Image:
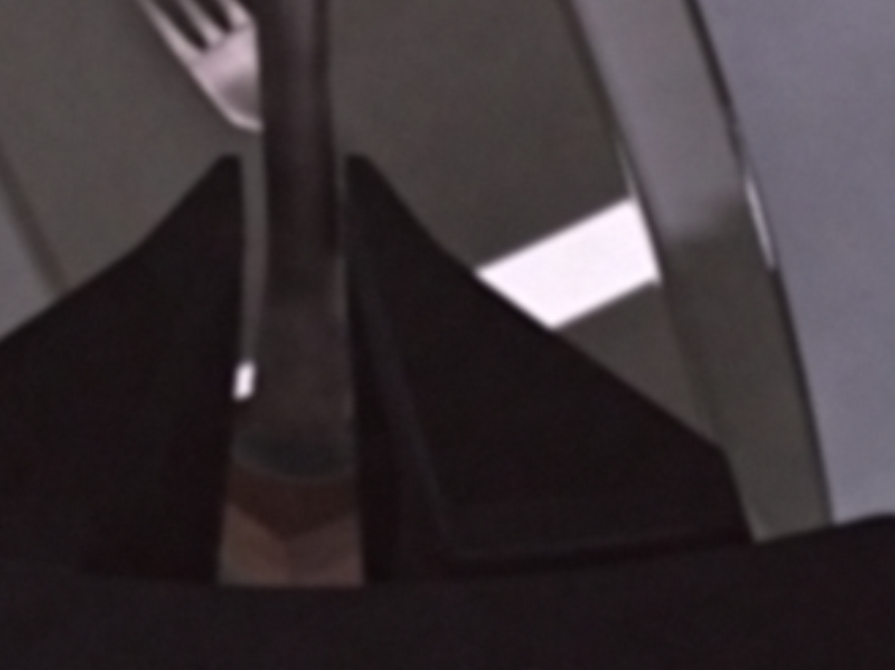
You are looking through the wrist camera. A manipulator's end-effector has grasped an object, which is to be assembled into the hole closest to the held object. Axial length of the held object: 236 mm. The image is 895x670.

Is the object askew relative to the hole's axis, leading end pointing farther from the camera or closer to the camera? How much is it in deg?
closer, 5°
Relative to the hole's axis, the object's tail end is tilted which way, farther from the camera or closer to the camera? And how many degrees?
farther, 5°
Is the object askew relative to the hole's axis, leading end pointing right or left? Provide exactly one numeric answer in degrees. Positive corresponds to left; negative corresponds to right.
1
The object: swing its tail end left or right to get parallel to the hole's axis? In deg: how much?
left, 1°
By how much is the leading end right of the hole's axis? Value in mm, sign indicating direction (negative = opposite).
0.5
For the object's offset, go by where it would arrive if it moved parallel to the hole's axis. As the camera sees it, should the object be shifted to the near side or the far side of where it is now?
the near side
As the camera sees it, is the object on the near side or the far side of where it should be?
the far side
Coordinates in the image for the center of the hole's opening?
x=297, y=452
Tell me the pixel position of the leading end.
x=298, y=438
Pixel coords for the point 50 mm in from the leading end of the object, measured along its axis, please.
x=291, y=263
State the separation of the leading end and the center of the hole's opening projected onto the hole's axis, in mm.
0.0 mm
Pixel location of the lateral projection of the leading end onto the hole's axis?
x=297, y=452
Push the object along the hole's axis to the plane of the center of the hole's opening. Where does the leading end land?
x=298, y=438
